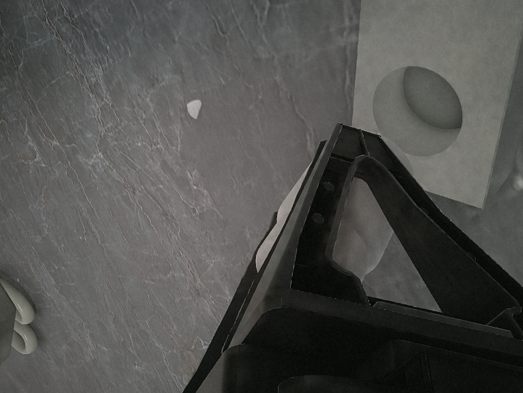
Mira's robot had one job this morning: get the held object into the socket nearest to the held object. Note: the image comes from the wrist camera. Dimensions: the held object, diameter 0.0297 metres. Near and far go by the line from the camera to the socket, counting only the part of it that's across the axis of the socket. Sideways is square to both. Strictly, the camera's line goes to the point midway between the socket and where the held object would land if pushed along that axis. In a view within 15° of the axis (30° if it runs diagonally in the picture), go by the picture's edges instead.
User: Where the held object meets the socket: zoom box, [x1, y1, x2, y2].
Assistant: [240, 0, 500, 260]
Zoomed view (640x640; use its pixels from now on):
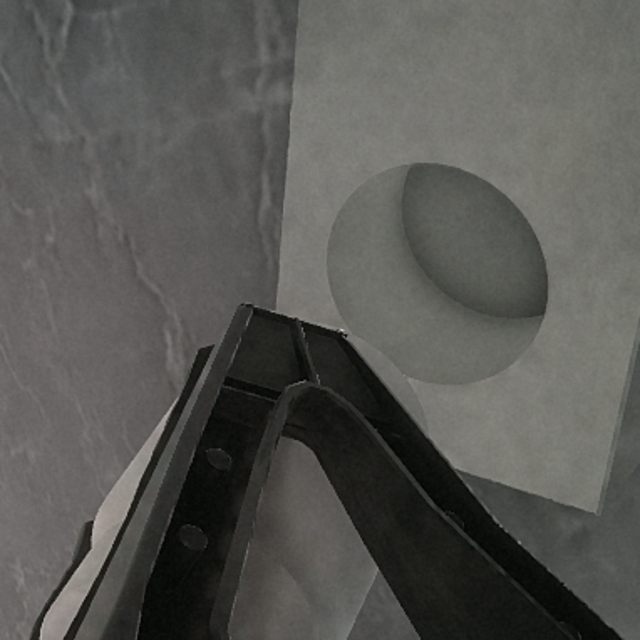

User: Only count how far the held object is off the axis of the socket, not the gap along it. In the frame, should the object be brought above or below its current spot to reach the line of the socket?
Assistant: Above

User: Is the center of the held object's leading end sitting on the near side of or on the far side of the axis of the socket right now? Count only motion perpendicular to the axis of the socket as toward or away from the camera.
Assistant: Far side

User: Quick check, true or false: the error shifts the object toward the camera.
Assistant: False

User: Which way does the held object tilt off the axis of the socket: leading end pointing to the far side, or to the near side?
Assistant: Far side

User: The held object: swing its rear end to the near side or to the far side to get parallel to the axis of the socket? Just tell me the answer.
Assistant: Far side

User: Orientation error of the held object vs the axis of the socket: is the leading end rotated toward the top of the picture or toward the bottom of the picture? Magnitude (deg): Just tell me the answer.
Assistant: Up, 11 deg

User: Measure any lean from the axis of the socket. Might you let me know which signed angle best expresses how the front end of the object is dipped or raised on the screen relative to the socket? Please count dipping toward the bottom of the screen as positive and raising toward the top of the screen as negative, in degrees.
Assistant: -11°
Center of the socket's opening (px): (432, 277)
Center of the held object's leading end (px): (312, 417)
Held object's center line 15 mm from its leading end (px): (272, 486)
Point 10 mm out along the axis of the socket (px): (401, 303)
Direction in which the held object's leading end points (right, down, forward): [0.43, -0.56, 0.71]
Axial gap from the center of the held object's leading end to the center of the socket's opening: 3.57 cm
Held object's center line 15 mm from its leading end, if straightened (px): (252, 471)
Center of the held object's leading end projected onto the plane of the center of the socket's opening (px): (431, 311)
